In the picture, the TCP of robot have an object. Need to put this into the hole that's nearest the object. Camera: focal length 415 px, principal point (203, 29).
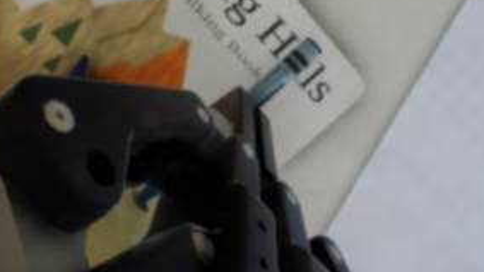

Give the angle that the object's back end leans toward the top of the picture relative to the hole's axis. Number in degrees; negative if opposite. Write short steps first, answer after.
Leading end at (137, 202)
50 mm back along its center line: (236, 114)
If it were straight, that would be at (238, 118)
The difference has a component of 3.9 px toward the top of the picture
At about 2.68 px/mm, that's 3.9 / 2.68 = 1.5 mm
Its back end leans asin(1.5 / 50) = 2° that way, so its leading end points toward the bottom of the picture
Answer: 2

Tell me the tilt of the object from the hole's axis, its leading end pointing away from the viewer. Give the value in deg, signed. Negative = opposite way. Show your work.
If it were straight, the object would be seen about 67° from end-on
It's seen about 70° from end-on
Its back end leans 70 - 67 = 3° away from the viewer, so its leading end points toward the viewer
Answer: -3

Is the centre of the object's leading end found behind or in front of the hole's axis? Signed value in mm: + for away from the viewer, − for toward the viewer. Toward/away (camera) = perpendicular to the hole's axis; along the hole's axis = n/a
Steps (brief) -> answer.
Leading end at (137, 202), hole at (139, 200)
Gap along the axis ≈ 1.5 mm
Pushed straight in, it lands at (134, 204)
Its miss has a component of 6.4 px toward the viewer
Scale that way ≈ 1.06 px/mm
Offset = 6.4 / 1.06 = 6.0 mm
Answer: -6.0

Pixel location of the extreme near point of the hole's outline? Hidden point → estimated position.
(135, 204)

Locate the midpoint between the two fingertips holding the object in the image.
(233, 116)

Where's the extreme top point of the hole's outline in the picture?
(132, 190)

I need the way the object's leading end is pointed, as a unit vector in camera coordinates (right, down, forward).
[-0.75, 0.66, -0.02]
